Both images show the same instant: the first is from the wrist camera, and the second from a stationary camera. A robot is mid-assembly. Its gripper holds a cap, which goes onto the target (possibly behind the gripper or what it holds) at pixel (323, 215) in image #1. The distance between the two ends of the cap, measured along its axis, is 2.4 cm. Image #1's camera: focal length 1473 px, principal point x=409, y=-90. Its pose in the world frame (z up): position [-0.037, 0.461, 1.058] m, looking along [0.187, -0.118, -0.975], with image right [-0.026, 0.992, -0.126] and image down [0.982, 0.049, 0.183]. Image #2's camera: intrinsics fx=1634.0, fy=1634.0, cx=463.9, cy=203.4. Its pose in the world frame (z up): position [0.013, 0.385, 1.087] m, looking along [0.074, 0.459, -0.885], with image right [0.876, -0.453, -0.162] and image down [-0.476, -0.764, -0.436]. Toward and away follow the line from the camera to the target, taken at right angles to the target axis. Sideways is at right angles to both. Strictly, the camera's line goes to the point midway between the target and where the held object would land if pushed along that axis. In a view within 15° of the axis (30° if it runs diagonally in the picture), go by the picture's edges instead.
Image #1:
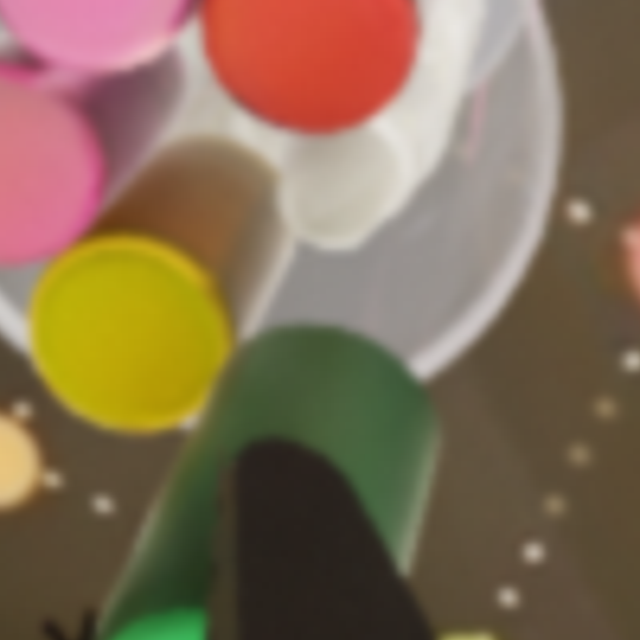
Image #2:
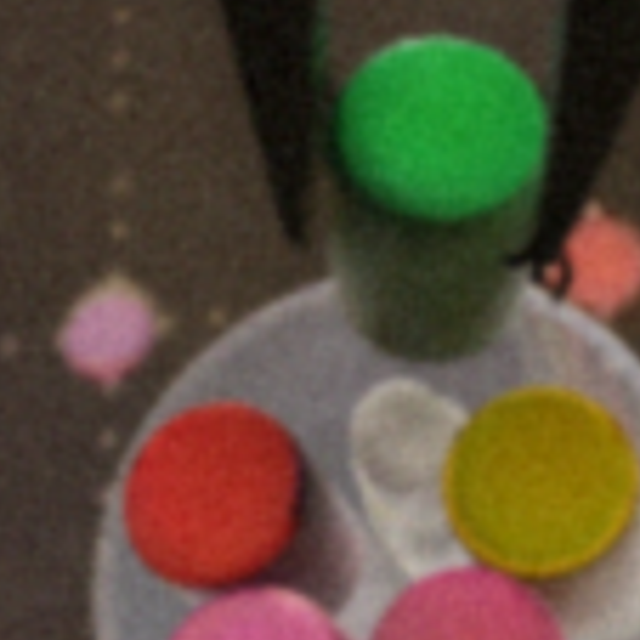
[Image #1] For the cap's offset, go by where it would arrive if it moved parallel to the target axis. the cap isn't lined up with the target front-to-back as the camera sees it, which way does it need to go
forward, toward the camera

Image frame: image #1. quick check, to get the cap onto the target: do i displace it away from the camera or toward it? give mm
toward the camera, 7.2 mm

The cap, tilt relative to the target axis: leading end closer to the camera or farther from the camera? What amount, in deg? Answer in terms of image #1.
12° closer
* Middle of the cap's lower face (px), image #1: x=324, y=419
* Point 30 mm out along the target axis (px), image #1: x=230, y=409
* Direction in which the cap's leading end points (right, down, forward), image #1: [0.19, -0.37, 0.91]
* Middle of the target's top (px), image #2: x=390, y=412
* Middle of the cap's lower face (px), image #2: x=430, y=272
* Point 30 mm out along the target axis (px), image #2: x=308, y=281
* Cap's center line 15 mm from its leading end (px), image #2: x=435, y=185
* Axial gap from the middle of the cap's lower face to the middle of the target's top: 15.2 mm
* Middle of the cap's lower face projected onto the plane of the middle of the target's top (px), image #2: x=460, y=338
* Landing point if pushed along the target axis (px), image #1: x=358, y=321
